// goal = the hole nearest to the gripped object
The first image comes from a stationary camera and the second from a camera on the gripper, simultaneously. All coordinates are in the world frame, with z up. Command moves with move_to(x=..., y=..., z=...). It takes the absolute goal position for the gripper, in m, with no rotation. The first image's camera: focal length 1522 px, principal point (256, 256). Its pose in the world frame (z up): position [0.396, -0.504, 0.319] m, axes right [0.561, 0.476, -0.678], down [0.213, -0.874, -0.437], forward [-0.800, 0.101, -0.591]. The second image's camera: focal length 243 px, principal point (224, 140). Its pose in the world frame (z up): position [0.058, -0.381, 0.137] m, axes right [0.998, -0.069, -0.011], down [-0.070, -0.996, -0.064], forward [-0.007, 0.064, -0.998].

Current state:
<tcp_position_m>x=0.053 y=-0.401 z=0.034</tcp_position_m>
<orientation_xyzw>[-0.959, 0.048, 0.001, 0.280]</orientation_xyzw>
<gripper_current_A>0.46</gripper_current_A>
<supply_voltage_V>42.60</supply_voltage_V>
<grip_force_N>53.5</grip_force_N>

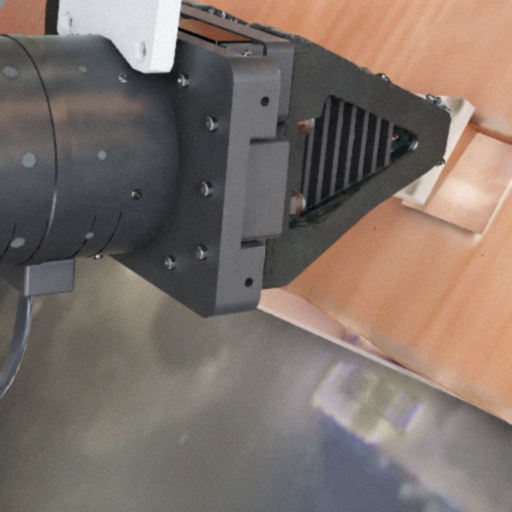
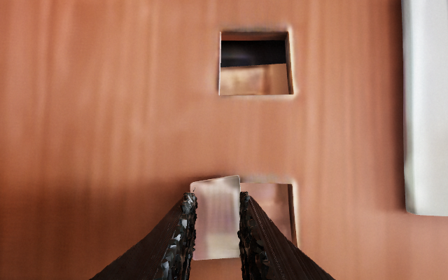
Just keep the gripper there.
move_to(x=0.053, y=-0.401, z=0.034)
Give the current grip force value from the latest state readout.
53.5 N
